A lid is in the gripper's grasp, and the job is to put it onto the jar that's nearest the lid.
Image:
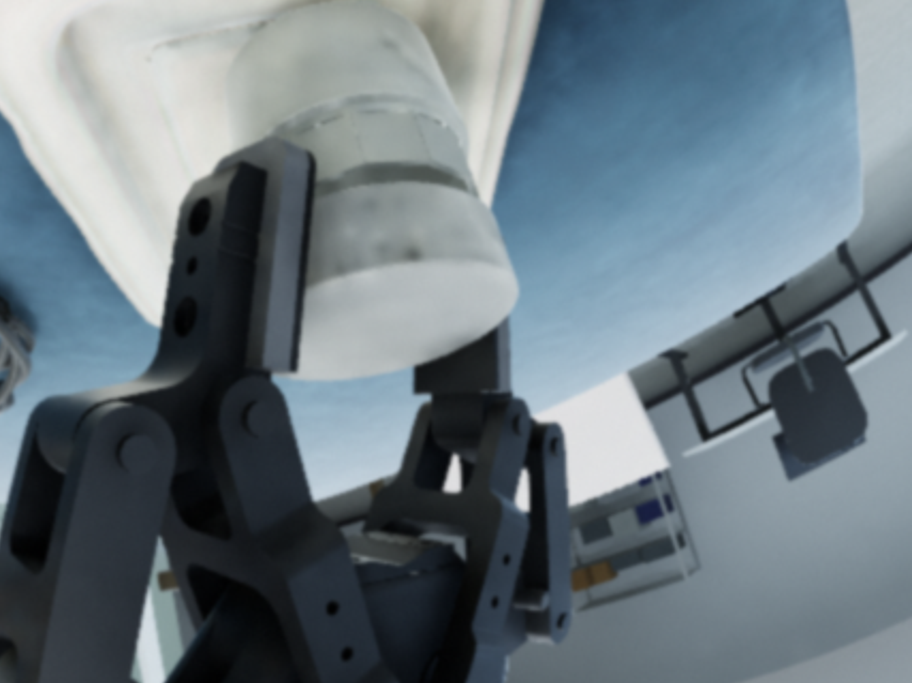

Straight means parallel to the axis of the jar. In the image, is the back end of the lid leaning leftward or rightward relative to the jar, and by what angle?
Leftward, 2°

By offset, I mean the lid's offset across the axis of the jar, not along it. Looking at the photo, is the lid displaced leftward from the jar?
Yes

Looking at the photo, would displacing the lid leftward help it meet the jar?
No

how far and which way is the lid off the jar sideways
2.5 mm left
